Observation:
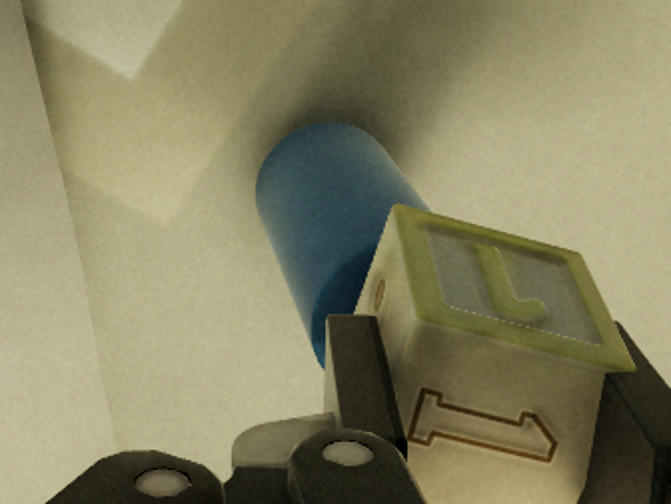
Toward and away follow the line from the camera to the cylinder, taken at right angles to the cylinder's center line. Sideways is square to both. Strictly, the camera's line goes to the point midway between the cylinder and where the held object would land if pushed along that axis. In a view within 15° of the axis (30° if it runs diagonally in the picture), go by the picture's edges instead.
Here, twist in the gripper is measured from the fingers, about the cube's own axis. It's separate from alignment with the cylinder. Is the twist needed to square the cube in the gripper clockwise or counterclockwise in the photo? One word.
counterclockwise

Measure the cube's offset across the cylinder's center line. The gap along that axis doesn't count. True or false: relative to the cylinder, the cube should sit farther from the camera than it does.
True

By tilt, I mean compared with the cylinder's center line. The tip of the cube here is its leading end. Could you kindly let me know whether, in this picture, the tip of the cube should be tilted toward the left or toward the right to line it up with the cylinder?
The tip should be tilted toward the left.

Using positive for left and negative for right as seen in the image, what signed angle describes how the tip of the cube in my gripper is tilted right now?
-9°

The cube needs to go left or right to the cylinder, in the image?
Left

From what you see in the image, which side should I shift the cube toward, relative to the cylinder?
The left
